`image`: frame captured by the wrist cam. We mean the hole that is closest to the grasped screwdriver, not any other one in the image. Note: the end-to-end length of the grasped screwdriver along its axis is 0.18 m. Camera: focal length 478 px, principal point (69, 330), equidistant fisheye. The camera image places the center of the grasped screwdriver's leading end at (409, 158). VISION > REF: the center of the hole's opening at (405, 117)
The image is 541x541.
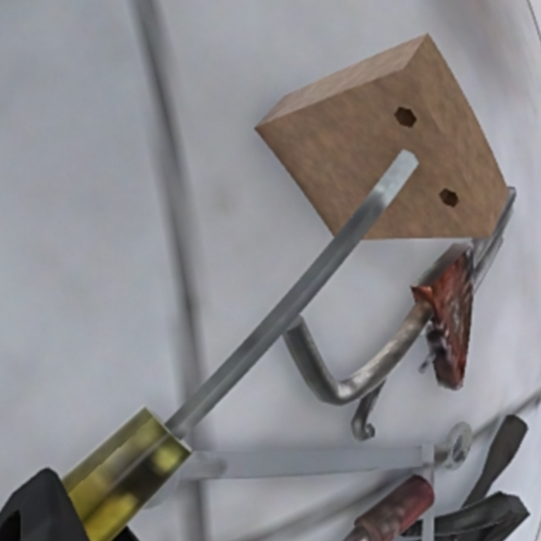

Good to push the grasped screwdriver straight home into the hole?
Not yet. Tilt the grasped screwdriver's back end 3 degrees to the right and 7 degrees nearer to the camera, pivoting on its leading end. Shift the grasped screwdriver 7.2 mm to the left and 5.4 mm further from the camera. Then guide it straight in.
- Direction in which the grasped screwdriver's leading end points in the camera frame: [0.69, -0.72, -0.07]
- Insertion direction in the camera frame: [0.68, -0.73, 0.06]
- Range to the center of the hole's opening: 16.1 cm
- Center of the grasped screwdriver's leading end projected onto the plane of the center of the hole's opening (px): (431, 120)
